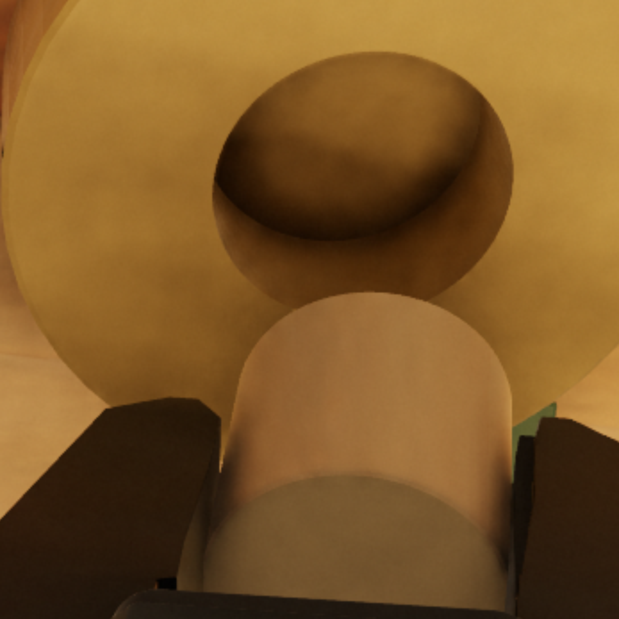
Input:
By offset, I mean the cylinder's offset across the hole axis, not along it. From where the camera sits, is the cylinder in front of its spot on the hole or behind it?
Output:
behind

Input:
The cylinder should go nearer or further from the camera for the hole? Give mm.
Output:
Nearer, 16 mm.

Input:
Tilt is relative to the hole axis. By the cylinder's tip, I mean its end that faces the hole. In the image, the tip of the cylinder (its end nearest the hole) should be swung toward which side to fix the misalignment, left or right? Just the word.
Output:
left

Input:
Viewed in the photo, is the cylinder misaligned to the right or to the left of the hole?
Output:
Left

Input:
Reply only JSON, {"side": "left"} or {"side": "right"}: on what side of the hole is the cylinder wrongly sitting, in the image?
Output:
{"side": "left"}

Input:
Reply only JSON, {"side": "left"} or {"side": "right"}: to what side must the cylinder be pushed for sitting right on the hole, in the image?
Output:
{"side": "right"}
